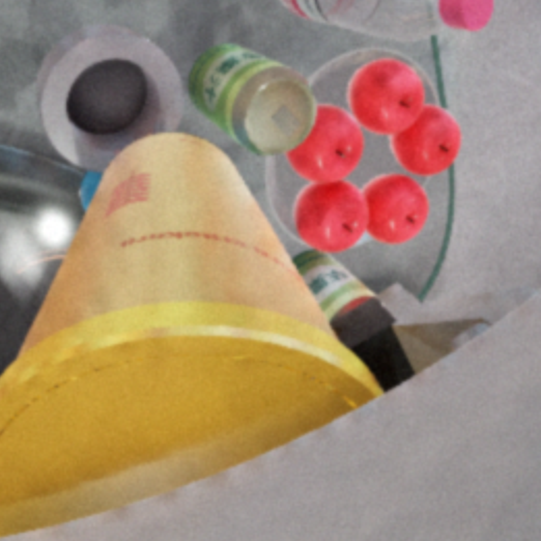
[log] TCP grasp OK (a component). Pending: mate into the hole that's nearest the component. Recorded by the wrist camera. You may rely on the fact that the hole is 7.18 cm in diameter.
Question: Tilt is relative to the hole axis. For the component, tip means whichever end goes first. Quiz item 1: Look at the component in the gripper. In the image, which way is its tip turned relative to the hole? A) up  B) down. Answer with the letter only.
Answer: B

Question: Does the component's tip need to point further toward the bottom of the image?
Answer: No

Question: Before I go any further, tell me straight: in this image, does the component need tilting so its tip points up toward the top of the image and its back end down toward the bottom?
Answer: Yes

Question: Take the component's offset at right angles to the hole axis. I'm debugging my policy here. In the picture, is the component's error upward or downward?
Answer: Upward

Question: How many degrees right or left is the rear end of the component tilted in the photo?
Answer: 16.0° left.

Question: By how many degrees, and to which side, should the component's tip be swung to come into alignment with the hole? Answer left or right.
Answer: 16.0 degrees, left

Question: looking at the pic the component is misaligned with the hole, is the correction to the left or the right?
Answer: to the right

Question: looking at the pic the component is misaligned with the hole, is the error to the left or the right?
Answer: to the left
